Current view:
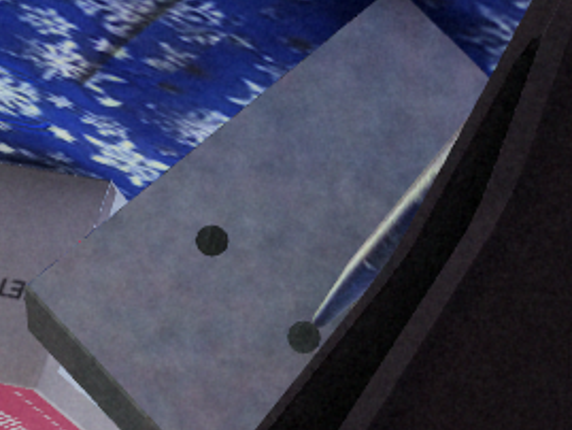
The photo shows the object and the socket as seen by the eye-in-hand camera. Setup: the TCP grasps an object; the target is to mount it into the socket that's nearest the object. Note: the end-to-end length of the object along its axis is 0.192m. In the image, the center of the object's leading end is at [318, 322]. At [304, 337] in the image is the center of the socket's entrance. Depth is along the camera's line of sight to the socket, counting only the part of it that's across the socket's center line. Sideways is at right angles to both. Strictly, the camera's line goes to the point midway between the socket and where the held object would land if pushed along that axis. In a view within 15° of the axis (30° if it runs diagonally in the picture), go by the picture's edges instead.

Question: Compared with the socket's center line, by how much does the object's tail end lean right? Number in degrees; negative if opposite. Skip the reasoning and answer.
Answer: 3
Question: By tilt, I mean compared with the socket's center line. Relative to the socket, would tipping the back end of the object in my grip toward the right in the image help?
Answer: No
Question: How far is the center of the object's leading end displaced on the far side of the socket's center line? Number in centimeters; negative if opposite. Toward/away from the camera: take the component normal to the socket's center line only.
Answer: 0.24
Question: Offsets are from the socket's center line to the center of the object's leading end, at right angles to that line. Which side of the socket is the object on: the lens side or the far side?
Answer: the far side
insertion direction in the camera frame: [-0.23, 0.40, 0.89]
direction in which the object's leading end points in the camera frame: [-0.29, 0.38, 0.88]
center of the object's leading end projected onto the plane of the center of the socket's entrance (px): [316, 326]
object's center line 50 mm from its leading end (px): [400, 229]
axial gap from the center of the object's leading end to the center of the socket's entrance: 0.24 cm
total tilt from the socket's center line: 3°
